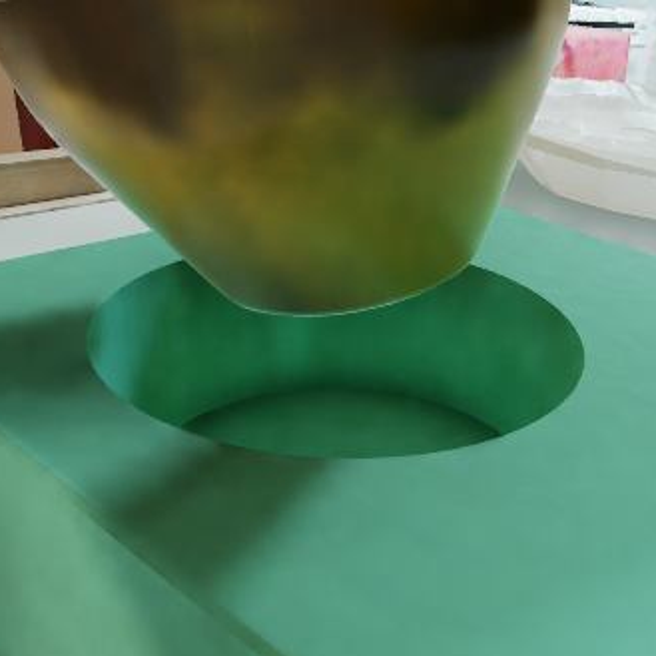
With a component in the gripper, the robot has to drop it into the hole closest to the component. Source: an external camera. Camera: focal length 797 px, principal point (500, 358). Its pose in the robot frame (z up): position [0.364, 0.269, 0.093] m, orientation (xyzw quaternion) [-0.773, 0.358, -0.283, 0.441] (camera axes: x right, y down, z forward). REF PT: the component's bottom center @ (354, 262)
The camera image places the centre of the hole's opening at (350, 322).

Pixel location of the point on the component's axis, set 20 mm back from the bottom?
(324, 121)

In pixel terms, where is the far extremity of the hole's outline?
(354, 243)

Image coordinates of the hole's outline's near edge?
(345, 458)

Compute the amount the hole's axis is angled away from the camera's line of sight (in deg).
65

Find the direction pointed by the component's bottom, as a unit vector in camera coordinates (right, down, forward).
[0.11, 0.86, 0.50]

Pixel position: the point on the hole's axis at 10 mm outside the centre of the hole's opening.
(353, 256)

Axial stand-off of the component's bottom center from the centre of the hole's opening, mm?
7 mm

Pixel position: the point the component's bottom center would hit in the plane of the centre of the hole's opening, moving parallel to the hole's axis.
(352, 307)

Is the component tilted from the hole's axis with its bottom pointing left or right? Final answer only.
right

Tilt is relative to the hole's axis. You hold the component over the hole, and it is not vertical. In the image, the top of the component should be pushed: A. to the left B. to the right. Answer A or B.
B

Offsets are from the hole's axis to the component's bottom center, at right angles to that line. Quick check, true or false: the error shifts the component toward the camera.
False

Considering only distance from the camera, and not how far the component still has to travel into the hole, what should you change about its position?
Move it closer to the camera

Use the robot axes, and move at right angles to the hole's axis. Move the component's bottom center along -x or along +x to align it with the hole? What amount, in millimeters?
4 mm -x

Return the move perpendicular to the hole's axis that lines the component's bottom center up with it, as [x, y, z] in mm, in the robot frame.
[-3.8, -3.5, 0.0]

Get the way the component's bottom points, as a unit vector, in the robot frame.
[0.17, -0.15, -0.97]

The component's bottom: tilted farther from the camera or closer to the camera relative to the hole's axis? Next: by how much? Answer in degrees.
1° farther

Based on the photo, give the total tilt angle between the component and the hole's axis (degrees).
13
